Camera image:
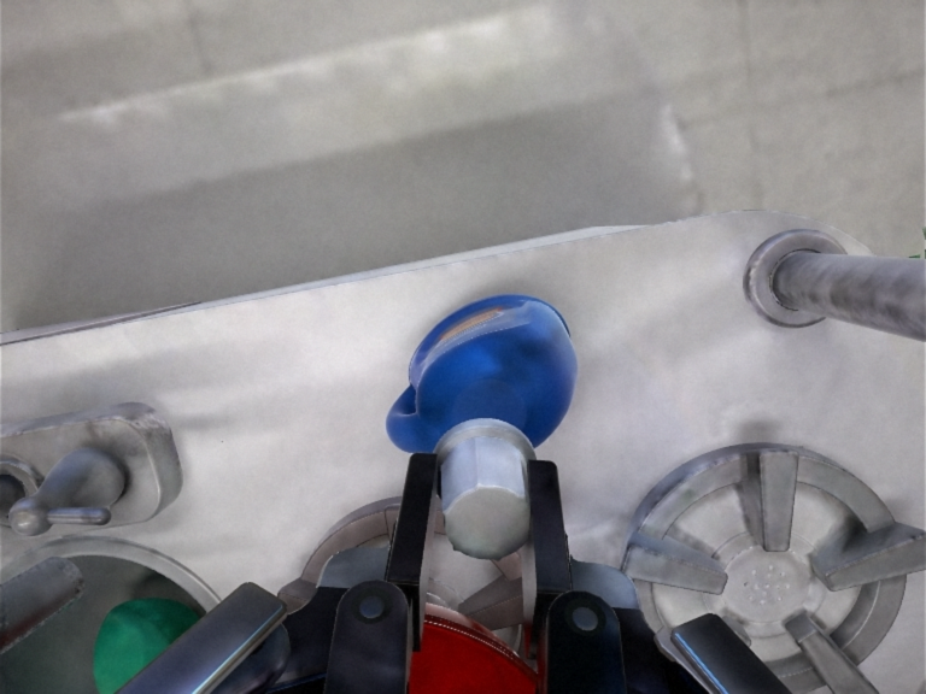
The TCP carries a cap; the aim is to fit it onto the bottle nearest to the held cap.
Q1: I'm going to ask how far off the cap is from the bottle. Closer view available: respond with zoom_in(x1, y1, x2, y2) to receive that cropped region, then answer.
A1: zoom_in(350, 340, 620, 610)
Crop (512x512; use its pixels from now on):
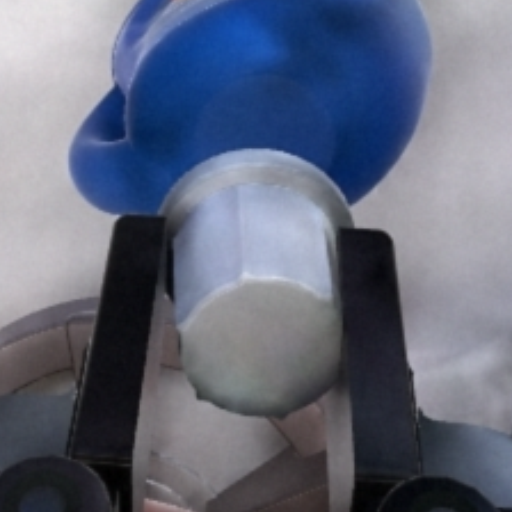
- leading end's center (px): (253, 235)
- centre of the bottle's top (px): (262, 142)
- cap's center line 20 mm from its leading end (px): (262, 329)
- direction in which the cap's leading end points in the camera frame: [-0.02, -0.36, 0.93]
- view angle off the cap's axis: 32°
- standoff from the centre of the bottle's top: 35 mm
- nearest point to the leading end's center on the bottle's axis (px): (255, 223)
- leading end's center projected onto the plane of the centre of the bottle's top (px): (261, 151)
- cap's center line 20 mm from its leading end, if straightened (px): (247, 302)

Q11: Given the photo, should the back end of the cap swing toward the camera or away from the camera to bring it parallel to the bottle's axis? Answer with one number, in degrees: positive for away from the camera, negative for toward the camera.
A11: -10

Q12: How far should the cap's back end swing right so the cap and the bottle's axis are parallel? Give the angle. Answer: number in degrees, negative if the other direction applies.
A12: -6

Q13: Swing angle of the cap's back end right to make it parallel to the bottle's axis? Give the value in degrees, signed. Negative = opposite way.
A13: -6

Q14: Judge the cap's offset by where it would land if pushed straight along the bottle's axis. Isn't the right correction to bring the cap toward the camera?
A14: Yes

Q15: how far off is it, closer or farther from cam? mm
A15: farther, 2 mm
